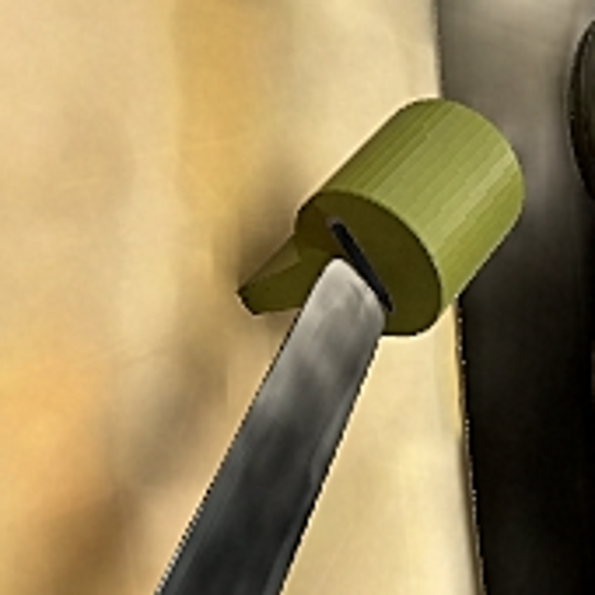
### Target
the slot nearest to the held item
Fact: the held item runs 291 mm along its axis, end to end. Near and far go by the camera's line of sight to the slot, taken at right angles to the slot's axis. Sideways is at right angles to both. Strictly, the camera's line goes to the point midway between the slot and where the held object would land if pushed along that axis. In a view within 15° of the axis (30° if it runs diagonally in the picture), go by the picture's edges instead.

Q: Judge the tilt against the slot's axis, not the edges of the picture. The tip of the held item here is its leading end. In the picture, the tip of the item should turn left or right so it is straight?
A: right
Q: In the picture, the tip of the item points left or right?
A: left
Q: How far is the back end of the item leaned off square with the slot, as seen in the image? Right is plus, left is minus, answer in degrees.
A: 14°
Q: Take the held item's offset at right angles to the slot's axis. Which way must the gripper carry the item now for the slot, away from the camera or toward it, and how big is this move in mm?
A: Away from the camera, 8 mm.
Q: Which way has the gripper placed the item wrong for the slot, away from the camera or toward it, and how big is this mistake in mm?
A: Toward the camera, 8 mm.
